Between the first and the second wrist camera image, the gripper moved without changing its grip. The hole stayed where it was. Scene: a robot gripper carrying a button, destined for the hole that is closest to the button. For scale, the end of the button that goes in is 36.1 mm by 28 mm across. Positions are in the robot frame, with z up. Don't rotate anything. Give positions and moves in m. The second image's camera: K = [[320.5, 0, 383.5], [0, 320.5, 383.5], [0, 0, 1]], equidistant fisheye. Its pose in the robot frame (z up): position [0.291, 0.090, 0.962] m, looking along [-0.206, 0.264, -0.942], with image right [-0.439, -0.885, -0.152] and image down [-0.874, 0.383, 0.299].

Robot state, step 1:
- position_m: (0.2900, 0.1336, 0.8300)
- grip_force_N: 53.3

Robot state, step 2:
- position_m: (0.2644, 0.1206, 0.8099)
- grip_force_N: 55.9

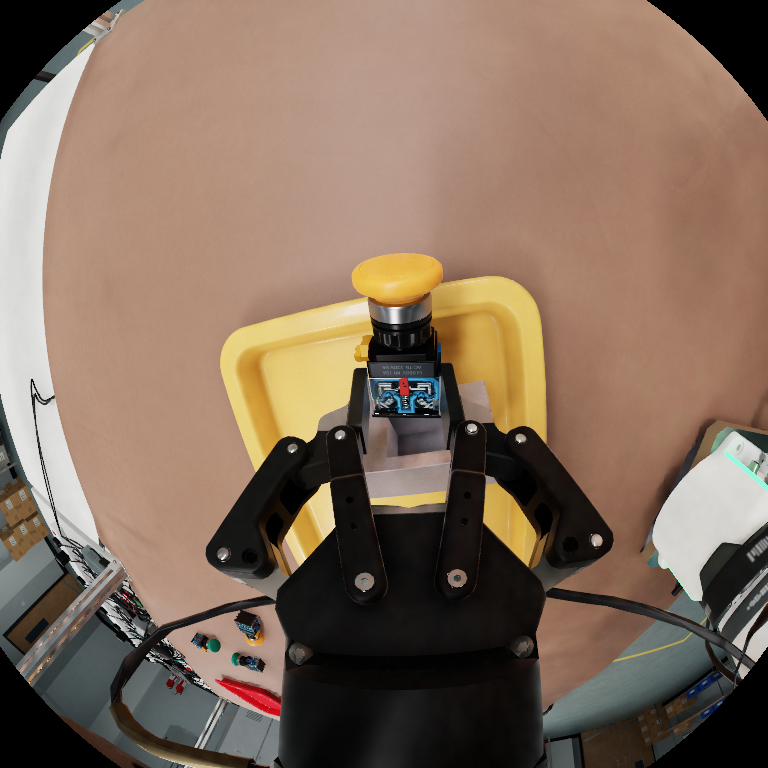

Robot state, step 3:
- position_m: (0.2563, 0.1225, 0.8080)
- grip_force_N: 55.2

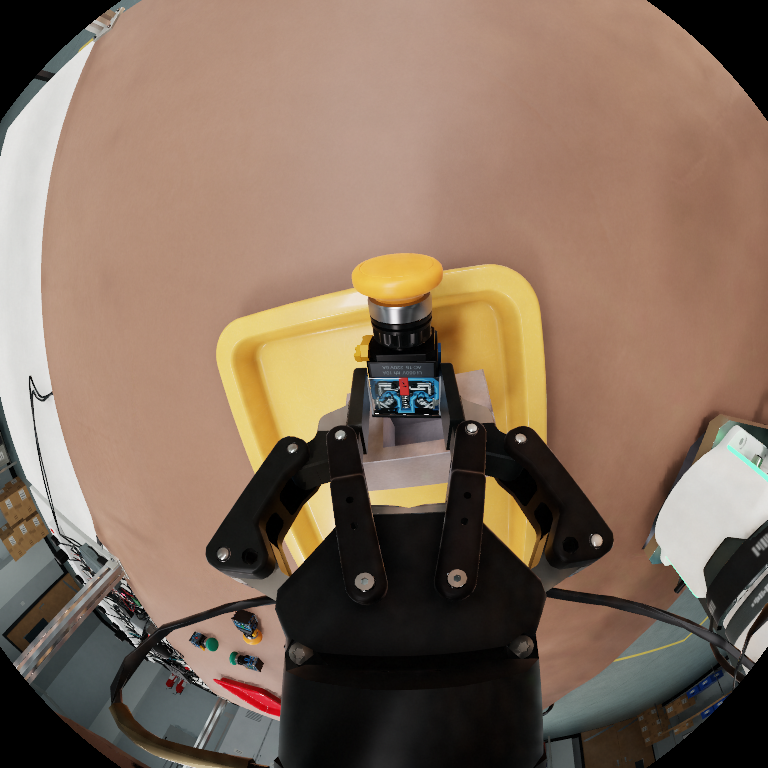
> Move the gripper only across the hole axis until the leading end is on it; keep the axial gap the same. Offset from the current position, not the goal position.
(0.0003, 0.0017, 0.0001)
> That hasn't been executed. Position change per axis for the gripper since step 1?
(-0.0337, -0.0111, -0.0220)
